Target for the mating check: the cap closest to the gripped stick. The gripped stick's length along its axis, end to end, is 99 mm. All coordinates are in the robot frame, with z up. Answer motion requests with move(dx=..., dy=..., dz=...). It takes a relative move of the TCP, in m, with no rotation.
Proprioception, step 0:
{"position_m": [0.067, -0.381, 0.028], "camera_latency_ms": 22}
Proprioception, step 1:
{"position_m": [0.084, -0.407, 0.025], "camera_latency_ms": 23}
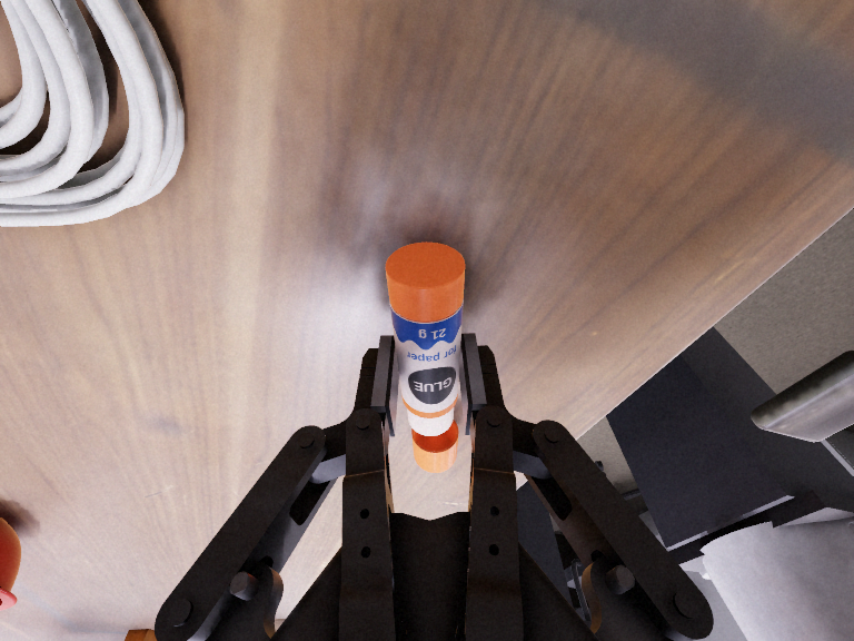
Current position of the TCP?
[0.084, -0.407, 0.025]
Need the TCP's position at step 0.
[0.067, -0.381, 0.028]
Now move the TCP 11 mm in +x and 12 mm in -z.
move(dx=0.011, dy=0.000, dz=-0.012)
